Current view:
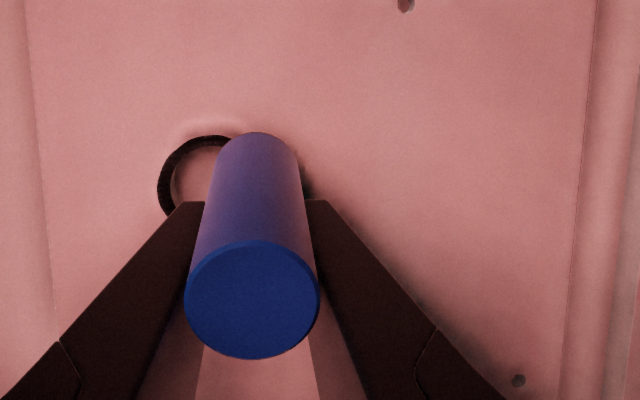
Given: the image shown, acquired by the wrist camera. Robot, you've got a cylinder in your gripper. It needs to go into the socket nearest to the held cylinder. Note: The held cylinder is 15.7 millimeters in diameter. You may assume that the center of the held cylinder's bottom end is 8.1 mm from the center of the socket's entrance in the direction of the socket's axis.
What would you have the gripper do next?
Tilt the cylinder's back end 7 degrees up in the image, pivoting on its leading end. Shift the cylinder 8.5 mm left and 4.7 mm down in the image. Then push it straight in.
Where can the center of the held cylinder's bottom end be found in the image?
[256, 172]
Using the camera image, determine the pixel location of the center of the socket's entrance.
[213, 188]
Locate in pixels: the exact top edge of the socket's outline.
[211, 145]
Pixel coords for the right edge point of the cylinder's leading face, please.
[298, 171]
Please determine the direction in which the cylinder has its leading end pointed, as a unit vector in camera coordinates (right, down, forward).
[-0.08, -0.35, 0.93]
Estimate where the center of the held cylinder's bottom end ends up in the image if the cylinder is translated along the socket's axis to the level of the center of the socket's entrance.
[255, 164]
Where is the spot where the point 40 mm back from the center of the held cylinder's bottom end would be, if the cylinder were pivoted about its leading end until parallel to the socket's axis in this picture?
[260, 232]
